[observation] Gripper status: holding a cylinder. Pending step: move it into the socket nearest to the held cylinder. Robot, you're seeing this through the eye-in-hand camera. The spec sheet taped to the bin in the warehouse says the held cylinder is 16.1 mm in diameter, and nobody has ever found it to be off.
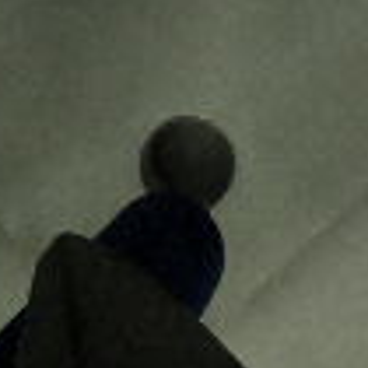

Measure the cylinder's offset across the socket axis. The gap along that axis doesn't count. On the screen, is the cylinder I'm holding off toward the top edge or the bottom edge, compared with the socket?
bottom

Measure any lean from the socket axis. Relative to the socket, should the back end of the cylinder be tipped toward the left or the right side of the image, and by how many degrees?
Toward the right side, 9 degrees

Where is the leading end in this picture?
[166, 251]

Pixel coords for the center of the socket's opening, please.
[186, 164]

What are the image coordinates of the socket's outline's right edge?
[234, 164]

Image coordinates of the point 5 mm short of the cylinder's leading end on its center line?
[156, 265]

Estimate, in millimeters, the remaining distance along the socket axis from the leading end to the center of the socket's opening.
Unclear when looking along the axis: probably 26 to 42 mm. A look from the side would help.

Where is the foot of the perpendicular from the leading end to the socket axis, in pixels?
[164, 197]

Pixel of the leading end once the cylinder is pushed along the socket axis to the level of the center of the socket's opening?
[188, 204]

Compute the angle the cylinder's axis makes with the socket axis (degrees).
12

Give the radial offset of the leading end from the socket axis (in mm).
6.9
